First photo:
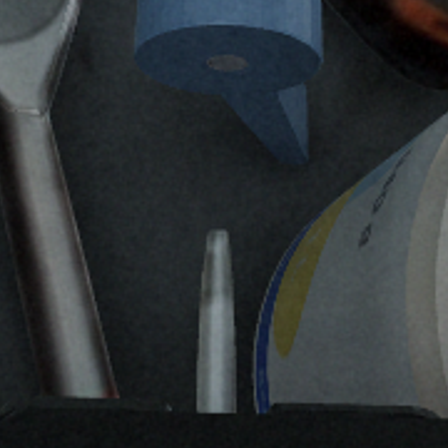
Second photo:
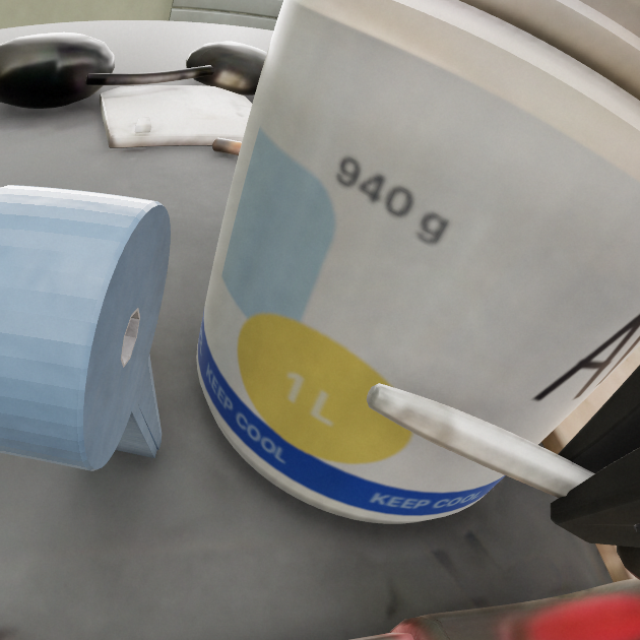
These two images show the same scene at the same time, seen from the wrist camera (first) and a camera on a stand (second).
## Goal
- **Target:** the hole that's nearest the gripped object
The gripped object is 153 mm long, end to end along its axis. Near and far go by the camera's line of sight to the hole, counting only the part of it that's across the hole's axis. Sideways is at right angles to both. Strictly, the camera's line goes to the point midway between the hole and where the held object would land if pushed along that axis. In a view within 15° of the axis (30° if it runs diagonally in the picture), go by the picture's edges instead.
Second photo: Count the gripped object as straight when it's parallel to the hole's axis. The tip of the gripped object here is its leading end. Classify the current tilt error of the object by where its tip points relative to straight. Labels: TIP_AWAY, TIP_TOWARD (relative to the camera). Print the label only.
TIP_TOWARD
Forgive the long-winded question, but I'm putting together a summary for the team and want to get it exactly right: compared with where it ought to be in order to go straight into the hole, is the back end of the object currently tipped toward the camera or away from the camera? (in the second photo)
Away
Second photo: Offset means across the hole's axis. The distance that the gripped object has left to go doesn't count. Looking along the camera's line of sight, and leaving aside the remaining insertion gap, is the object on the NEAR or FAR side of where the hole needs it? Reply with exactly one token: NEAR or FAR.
NEAR
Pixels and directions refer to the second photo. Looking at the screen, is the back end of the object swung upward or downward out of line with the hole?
downward
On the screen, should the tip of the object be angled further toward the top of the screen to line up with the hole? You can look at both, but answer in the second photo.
No
